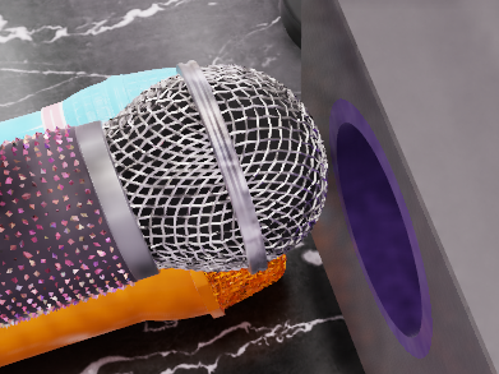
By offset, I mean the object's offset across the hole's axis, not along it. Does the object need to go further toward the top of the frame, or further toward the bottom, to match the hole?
Further toward the bottom

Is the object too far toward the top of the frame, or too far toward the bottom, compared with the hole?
Too far toward the top

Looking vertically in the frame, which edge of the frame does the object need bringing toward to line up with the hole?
The bottom edge

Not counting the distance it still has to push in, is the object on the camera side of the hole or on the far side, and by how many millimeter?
On the far side, 12.9 mm.

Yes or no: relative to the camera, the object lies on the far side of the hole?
Yes

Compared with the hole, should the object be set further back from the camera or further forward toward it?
Further forward
